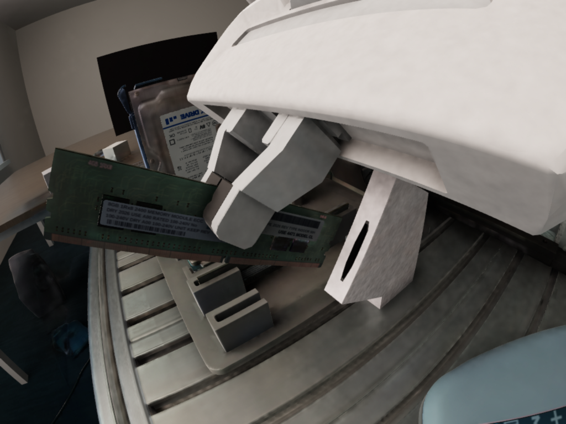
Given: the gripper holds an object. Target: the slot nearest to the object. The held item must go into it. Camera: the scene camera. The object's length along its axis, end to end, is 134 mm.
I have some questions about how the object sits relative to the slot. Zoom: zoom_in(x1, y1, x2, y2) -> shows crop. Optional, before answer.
zoom_in(70, 50, 420, 400)
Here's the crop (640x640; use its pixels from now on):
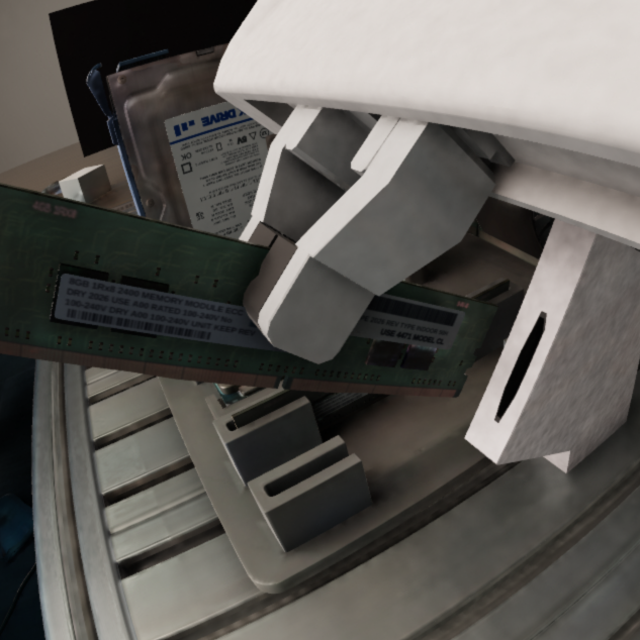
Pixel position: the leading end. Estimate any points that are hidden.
(476, 351)
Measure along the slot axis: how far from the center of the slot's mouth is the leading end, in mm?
1 mm
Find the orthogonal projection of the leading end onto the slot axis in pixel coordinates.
(518, 368)
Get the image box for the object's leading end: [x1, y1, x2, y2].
[455, 304, 498, 397]
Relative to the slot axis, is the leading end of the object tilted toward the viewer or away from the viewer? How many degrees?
1 deg away
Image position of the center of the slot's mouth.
(520, 368)
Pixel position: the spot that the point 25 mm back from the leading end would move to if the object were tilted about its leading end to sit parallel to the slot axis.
(416, 346)
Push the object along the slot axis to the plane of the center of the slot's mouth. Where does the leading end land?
(478, 352)
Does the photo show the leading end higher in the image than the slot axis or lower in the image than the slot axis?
Higher
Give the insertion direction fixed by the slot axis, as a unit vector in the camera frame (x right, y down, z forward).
[0.76, 0.13, 0.63]
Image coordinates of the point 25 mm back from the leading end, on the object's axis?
(417, 343)
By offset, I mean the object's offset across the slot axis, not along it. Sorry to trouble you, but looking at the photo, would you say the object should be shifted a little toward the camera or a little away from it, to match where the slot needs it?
toward
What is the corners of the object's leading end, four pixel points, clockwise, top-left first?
(495, 304), (498, 305), (458, 397), (455, 395)
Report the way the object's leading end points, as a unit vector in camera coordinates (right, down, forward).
[0.75, 0.17, 0.64]
